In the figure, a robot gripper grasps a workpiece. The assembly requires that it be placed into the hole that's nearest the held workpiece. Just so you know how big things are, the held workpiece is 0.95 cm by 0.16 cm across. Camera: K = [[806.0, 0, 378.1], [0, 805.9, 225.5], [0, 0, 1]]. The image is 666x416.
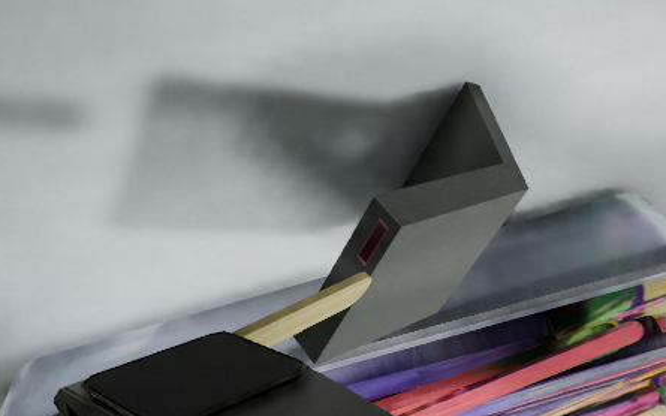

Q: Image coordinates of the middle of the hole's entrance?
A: (372, 242)
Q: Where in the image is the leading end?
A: (365, 284)
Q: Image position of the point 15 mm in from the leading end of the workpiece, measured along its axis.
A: (314, 309)
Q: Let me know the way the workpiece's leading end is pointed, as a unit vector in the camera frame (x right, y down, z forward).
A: [0.62, -0.26, 0.74]
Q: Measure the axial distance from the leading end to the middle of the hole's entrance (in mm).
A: 8.1
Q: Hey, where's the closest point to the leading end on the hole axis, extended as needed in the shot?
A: (345, 250)
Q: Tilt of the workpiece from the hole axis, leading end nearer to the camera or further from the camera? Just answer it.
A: Further
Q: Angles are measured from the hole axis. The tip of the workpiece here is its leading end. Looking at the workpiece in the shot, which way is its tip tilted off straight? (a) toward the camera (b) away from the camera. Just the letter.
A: b
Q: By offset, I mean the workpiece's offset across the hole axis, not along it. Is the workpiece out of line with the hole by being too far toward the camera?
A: Yes
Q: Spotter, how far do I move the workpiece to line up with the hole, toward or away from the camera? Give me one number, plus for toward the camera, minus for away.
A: -2.5 mm
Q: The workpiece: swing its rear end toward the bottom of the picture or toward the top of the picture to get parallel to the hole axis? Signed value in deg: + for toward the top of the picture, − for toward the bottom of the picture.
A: 4.2
